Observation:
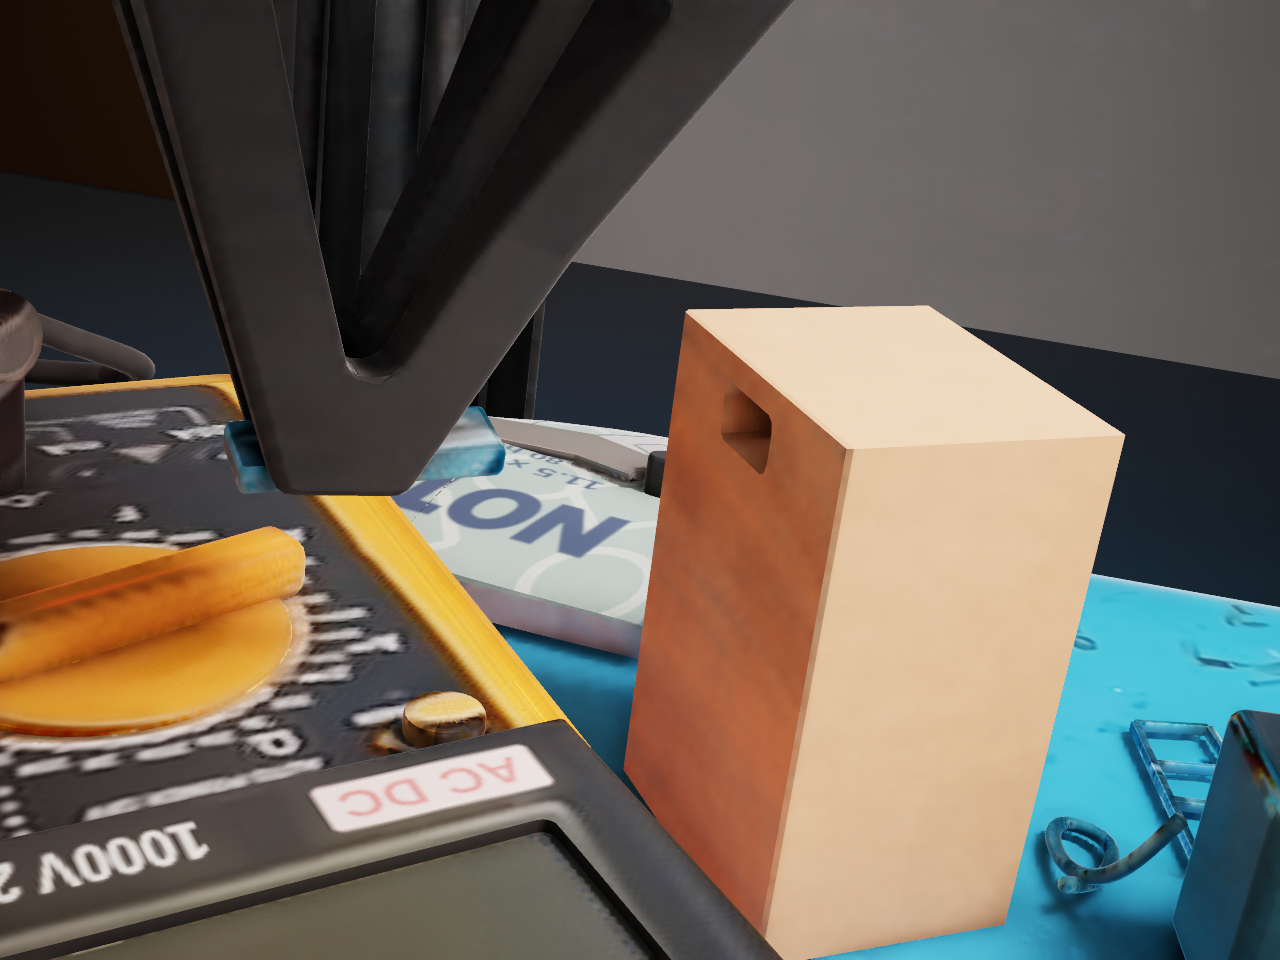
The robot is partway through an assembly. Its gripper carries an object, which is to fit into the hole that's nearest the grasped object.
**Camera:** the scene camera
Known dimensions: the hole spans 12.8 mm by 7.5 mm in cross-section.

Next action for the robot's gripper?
Turn the object 10.3° anticlockwise, as seen from its rear end. Then slide it straight in.
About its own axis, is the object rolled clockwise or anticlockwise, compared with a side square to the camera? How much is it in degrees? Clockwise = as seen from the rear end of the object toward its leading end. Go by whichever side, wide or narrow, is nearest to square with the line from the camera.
clockwise, 34.8°
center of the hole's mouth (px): (745, 427)
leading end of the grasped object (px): (494, 439)
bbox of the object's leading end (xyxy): [479, 402, 509, 478]
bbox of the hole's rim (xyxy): [721, 383, 771, 473]
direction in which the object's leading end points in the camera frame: [0.92, -0.07, 0.39]
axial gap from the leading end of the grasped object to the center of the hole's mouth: 31.4 mm
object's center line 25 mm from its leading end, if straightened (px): (269, 450)
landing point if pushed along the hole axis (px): (747, 428)
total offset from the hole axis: 0.6 mm
